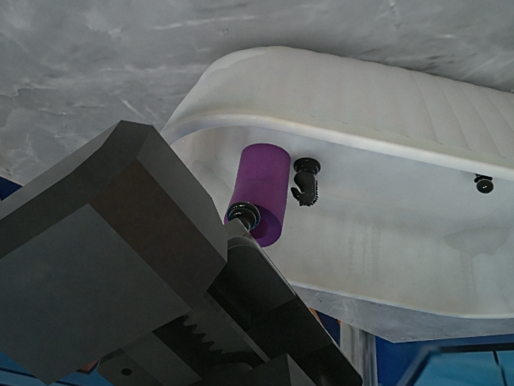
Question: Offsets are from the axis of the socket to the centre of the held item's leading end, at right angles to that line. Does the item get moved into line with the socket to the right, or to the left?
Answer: right
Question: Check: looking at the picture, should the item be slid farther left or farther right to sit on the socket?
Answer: Farther right
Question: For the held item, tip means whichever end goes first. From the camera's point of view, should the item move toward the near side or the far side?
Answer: Toward the far side.
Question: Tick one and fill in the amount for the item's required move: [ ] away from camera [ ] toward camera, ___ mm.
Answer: Away from camera, 12.4 mm
